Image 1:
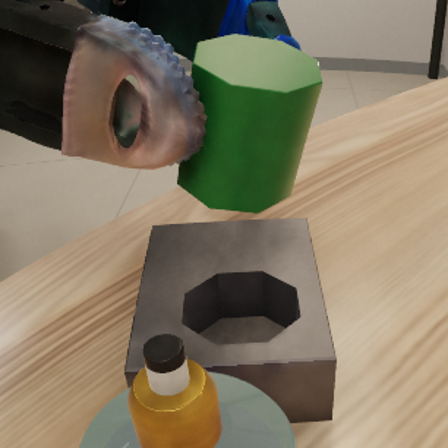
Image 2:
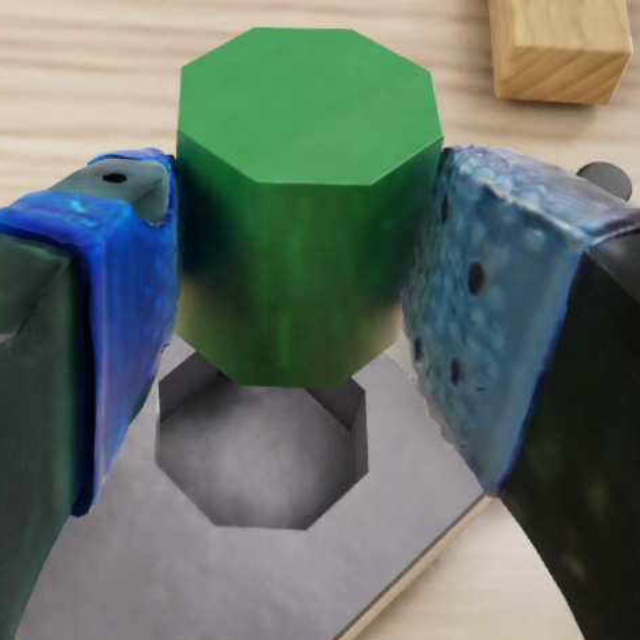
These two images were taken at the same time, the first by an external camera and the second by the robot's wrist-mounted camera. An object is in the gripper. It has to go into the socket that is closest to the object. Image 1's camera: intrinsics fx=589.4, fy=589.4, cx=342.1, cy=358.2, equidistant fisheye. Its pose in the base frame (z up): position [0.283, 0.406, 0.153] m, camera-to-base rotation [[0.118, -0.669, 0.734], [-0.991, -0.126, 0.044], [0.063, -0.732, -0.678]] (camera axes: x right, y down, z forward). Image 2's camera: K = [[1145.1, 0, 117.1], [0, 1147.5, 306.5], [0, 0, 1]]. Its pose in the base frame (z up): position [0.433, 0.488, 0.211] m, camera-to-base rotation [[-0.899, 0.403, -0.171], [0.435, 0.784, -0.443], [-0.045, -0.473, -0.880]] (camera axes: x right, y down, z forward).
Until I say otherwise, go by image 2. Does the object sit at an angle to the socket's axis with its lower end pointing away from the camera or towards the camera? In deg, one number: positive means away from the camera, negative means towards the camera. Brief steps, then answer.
If it were straight, the object would be seen about 29° from end-on
It's seen about 44° from end-on
Its top leans 44 - 29 = 15° away from the camera, so its lower end points towards the camera
Final answer: -15
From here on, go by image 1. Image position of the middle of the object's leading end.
[234, 176]
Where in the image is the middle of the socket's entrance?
[240, 305]
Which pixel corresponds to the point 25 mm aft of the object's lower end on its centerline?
[255, 73]
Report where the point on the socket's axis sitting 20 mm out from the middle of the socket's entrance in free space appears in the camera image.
[237, 235]
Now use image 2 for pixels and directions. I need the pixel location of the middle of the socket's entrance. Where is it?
[260, 426]
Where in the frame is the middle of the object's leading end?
[283, 305]
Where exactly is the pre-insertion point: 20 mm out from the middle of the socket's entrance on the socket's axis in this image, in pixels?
[271, 363]
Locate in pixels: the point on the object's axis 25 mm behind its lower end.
[304, 124]
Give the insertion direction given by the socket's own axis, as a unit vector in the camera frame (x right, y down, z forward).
[0.04, 0.47, 0.88]
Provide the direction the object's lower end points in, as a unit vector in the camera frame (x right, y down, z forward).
[0.03, 0.68, 0.73]
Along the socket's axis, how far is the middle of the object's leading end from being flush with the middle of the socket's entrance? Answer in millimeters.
35.0 mm
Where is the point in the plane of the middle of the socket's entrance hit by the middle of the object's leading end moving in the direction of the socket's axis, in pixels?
[262, 425]
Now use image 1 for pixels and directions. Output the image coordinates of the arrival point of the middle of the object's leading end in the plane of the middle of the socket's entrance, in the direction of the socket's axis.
[240, 305]
